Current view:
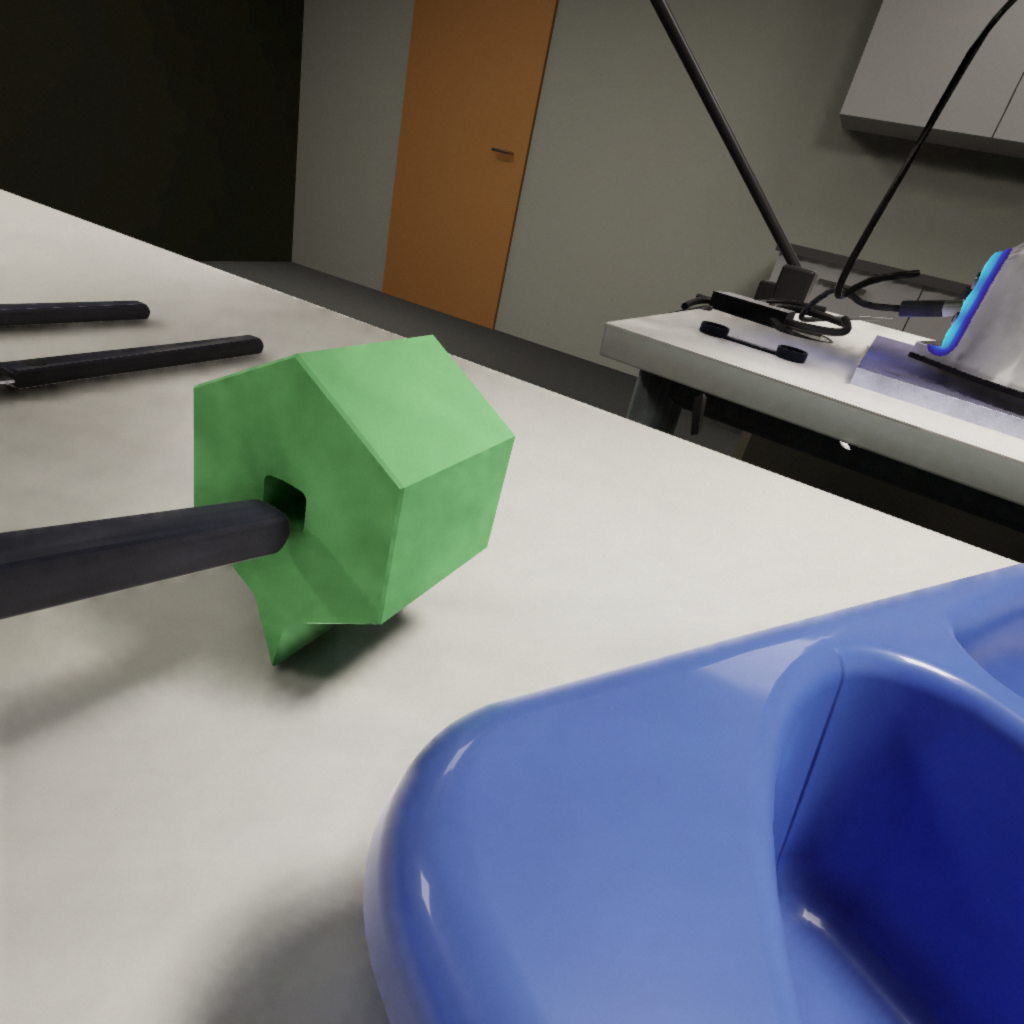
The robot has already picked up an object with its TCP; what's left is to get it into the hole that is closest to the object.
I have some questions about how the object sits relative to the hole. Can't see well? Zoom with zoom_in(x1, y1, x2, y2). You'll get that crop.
zoom_in(90, 420, 330, 660)
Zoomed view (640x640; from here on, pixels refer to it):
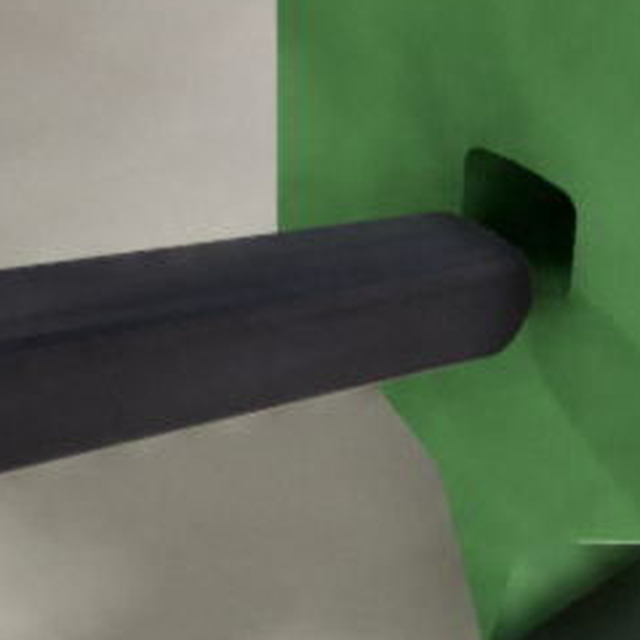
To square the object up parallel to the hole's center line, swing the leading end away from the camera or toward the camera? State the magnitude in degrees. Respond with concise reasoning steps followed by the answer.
If it were straight, the object would be seen about 53° from end-on
It's seen about 47° from end-on
Its tail end leans 53 - 47 = 6° toward the camera, so its leading end points away from the camera
=> toward, 6°
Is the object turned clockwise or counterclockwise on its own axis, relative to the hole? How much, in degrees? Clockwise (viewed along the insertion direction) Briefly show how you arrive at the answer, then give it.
Across its leading end, its midline runs from (482, 327) to (504, 227)
Matched to the hole, that would run from (481, 327) to (505, 227)
So it's rolled about 1° counterclockwise
=> counterclockwise, 1°
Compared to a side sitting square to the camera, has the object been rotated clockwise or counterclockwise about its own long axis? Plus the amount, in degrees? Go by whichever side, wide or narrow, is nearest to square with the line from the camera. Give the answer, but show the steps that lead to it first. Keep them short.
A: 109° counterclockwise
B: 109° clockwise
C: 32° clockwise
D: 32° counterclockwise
Across its leading end, its midline runs from (482, 327) to (504, 227)
Square to the camera, that would run from (504, 331) to (481, 223)
So it's rolled about 32° clockwise
=> C
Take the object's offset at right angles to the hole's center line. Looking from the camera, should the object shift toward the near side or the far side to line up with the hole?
Near side
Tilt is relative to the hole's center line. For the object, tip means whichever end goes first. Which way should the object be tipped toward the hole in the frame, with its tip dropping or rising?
rising
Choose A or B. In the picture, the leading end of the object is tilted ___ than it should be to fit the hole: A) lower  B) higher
A
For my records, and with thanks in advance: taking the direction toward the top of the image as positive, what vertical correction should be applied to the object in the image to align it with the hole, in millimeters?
+2.7 mm
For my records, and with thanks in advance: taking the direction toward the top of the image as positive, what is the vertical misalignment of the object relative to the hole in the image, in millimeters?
-2.7 mm
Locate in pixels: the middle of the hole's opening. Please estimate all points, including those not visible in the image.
(517, 225)
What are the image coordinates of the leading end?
(493, 277)
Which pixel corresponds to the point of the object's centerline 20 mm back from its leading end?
(226, 328)
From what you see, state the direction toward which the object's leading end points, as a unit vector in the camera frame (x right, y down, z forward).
[0.42, -0.13, 0.90]
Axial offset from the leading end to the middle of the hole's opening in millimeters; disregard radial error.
1.9 mm
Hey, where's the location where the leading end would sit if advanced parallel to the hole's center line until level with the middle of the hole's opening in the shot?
(514, 268)
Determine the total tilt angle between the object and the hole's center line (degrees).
12°
